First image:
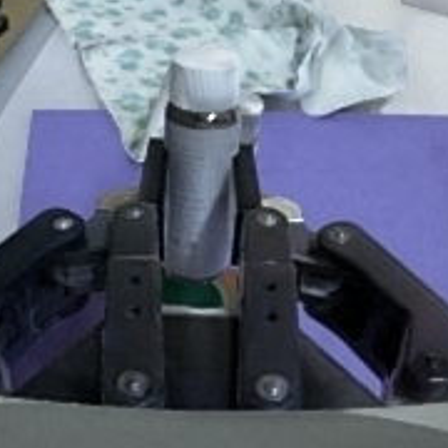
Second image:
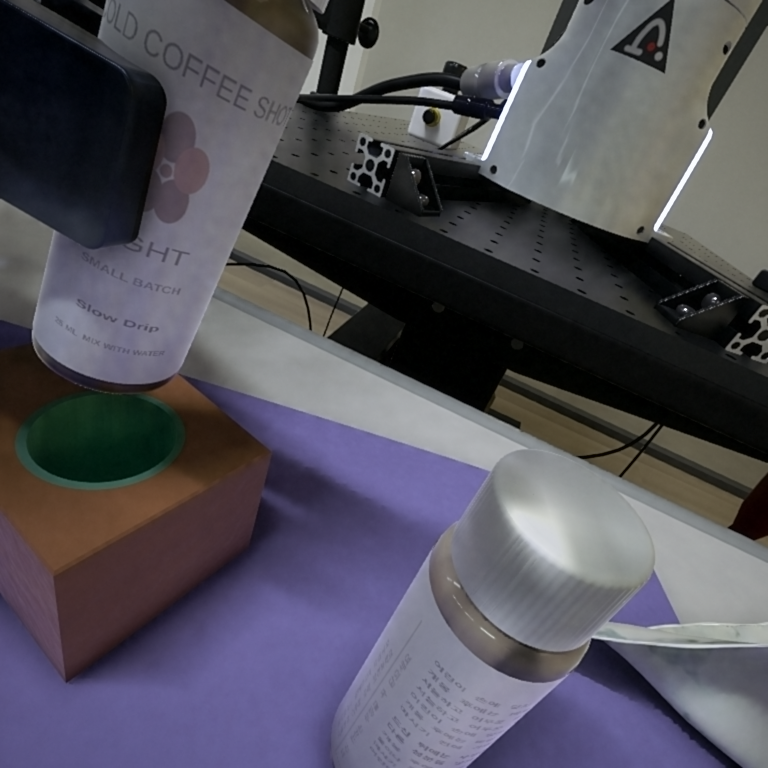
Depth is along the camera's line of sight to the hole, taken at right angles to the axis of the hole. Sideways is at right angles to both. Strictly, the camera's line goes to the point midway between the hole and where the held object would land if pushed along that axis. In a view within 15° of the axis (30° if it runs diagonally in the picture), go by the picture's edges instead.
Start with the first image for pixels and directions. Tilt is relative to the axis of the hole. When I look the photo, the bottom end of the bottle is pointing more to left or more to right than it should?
right
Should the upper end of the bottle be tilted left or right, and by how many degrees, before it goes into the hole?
Right, 6 degrees
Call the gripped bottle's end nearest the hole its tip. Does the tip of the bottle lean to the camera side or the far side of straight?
It leans to the camera side, by 12°.
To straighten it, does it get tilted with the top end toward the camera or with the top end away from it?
Top toward
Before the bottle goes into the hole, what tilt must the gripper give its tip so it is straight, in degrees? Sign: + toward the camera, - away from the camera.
-12°
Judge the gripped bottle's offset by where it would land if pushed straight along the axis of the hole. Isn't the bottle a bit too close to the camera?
No
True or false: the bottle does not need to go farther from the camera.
True
